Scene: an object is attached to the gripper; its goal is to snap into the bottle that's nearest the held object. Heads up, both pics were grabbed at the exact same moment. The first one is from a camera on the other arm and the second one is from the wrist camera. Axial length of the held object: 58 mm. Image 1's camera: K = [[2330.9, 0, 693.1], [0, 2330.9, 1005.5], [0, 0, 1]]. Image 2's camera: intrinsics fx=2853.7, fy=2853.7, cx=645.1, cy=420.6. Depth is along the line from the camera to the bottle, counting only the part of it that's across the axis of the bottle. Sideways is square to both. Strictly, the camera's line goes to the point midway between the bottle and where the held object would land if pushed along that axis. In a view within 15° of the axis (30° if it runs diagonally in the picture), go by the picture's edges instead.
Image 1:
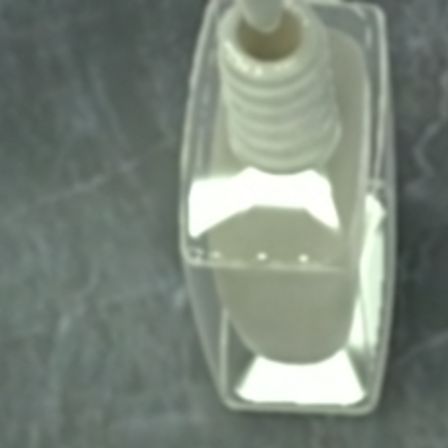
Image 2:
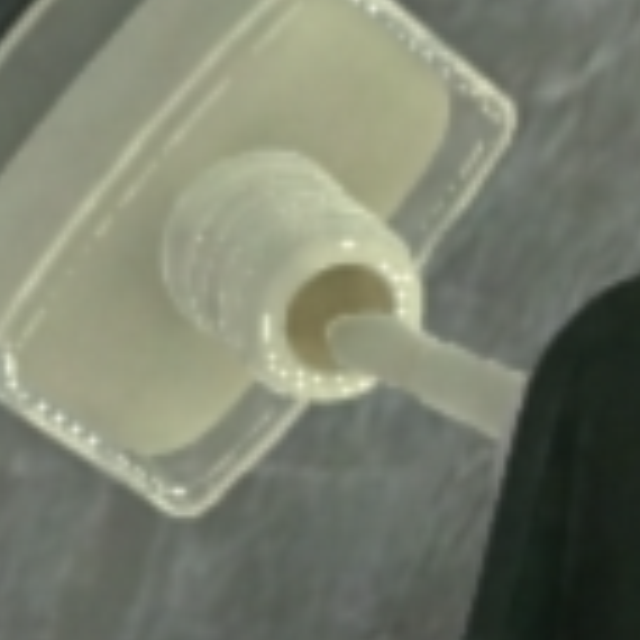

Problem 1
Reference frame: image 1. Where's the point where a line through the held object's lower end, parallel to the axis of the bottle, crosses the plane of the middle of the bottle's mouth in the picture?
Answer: (271, 30)

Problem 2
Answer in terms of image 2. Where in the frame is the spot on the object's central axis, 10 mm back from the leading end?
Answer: (435, 372)

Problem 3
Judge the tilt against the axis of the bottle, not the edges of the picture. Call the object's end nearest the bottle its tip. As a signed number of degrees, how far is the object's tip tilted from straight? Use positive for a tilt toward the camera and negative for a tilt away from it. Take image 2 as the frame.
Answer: +3°

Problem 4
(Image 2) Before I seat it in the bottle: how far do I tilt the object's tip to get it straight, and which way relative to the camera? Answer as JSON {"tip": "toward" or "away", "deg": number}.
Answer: {"tip": "away", "deg": 3}

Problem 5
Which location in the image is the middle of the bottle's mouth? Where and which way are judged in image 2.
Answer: (340, 319)

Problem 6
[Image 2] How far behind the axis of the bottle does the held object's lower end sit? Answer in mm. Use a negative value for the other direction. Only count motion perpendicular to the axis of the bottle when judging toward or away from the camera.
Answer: -0.2

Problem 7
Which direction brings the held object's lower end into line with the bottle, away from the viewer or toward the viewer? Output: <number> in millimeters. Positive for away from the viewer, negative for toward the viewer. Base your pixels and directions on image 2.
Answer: 0.2

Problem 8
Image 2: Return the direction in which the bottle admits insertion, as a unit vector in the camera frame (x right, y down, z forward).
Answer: [-0.48, -0.35, 0.80]

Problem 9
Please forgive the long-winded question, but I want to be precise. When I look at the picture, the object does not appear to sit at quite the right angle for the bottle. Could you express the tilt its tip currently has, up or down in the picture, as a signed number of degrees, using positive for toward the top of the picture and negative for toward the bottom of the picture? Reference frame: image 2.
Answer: -8°

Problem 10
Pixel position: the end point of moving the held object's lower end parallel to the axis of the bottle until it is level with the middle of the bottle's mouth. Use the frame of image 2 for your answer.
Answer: (334, 322)

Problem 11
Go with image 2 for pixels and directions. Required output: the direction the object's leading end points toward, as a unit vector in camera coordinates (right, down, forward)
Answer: [-0.60, -0.27, 0.75]

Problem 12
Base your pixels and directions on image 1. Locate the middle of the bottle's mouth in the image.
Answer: (269, 33)

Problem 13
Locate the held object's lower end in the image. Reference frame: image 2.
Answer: (342, 329)

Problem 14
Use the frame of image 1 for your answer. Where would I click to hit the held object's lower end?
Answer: (269, 22)
